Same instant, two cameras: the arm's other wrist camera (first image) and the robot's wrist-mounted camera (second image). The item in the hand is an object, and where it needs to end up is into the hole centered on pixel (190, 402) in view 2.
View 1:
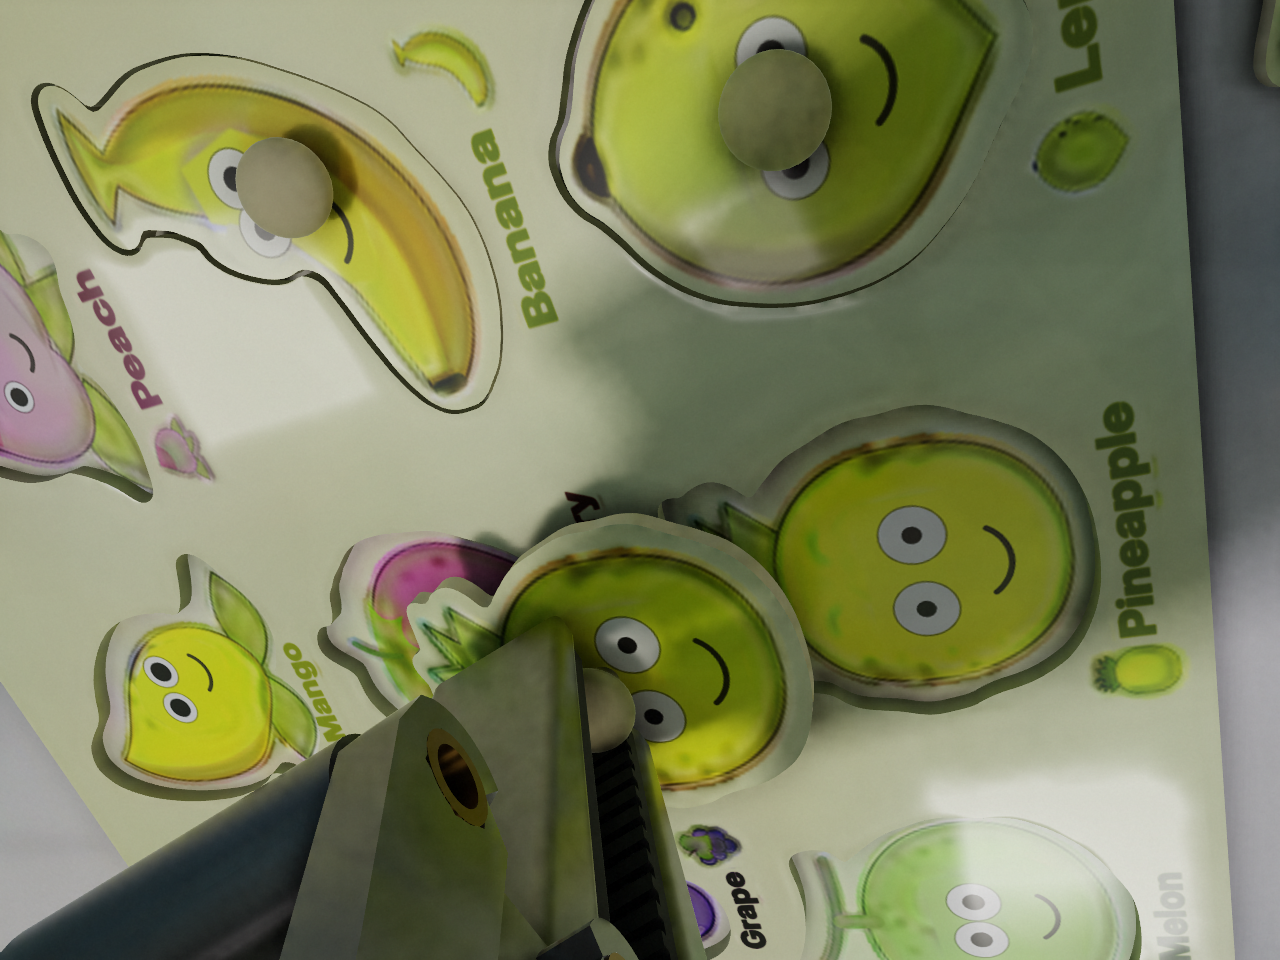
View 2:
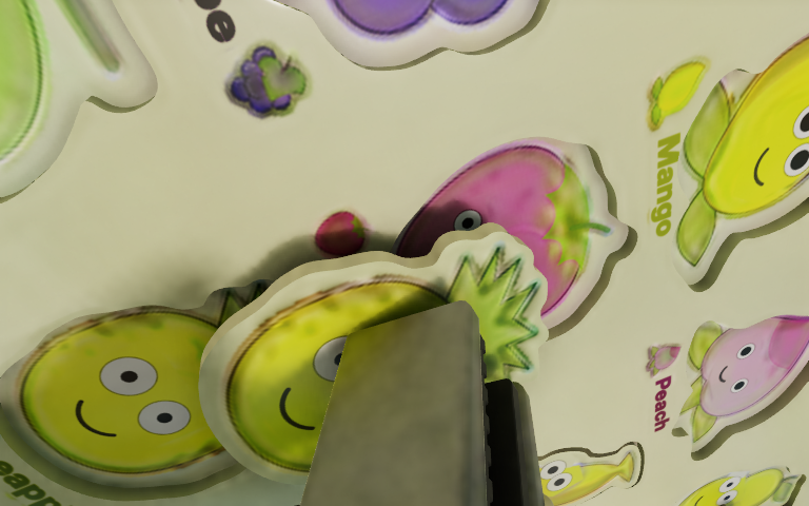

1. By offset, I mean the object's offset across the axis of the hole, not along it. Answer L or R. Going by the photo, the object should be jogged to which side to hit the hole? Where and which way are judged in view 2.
L

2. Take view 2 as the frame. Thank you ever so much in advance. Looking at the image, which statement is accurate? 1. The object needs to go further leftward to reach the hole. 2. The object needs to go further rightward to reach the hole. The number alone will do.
1

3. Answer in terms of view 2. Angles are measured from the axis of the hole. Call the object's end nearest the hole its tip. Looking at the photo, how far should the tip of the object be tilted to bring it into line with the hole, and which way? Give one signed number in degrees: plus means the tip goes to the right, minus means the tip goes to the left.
2°

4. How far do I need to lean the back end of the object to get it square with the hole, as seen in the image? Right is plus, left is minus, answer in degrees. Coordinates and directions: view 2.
-2°

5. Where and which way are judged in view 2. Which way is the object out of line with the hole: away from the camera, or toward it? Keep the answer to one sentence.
It is out of line toward the camera.
